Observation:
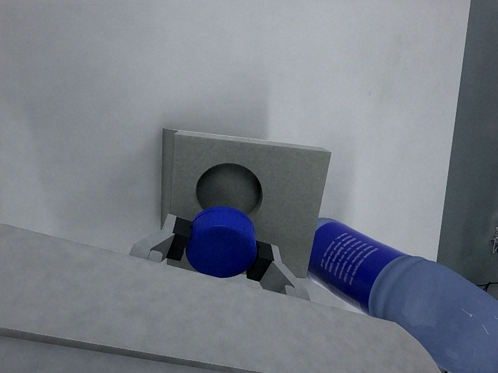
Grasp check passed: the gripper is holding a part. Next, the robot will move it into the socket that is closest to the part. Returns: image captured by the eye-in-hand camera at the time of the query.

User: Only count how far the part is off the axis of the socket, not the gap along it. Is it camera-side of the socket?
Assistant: No.
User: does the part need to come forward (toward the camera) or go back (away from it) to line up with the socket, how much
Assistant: forward, 17 mm
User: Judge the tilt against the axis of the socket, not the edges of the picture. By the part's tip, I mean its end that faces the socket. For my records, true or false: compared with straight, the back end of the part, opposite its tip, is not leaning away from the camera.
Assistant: False
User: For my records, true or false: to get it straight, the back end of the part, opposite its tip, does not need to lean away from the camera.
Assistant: True
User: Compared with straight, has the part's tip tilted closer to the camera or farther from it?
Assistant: Closer to the camera.
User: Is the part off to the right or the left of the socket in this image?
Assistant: The left
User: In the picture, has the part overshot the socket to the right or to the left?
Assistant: It has overshot to the left.
